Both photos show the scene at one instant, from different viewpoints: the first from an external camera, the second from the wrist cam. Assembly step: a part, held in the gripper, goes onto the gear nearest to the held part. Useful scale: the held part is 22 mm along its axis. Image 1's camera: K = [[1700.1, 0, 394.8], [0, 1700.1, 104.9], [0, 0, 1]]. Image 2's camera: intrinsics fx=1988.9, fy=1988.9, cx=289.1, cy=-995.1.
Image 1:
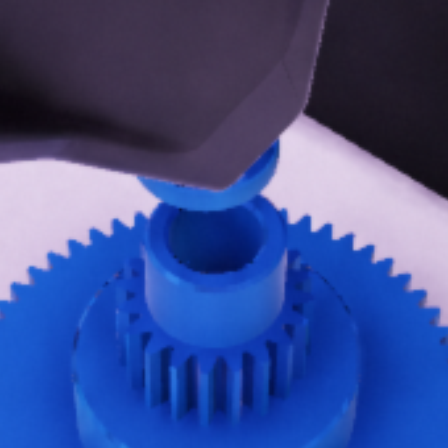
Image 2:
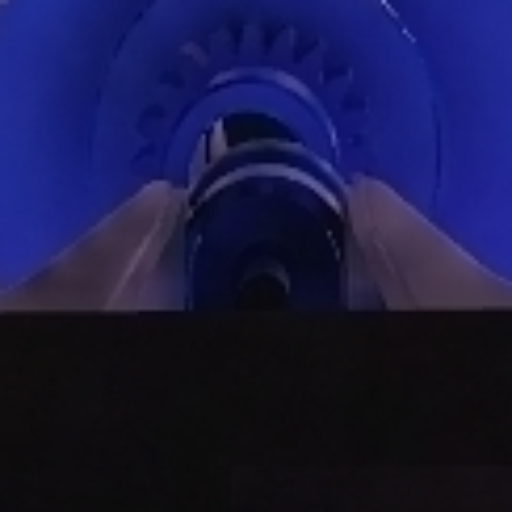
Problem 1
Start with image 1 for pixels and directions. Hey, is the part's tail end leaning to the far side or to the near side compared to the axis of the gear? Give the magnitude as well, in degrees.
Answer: Near side, 1 degree
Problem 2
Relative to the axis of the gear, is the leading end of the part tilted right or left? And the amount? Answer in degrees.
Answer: 0 degrees
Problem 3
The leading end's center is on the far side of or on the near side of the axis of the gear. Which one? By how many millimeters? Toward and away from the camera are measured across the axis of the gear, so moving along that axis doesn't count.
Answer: Near side, 3.1 mm
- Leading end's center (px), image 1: [205, 156]
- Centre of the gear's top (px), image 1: [216, 232]
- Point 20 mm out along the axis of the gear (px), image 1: [217, 104]
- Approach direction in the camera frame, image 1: [-0.08, 0.68, 0.73]
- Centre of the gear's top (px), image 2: [248, 179]
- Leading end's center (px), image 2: [268, 247]
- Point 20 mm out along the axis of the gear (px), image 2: [237, 218]
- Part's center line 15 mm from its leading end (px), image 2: [265, 286]
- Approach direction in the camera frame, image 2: [0.02, 0.40, 0.92]
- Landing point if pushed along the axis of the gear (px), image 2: [274, 215]
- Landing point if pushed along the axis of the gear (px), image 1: [204, 255]
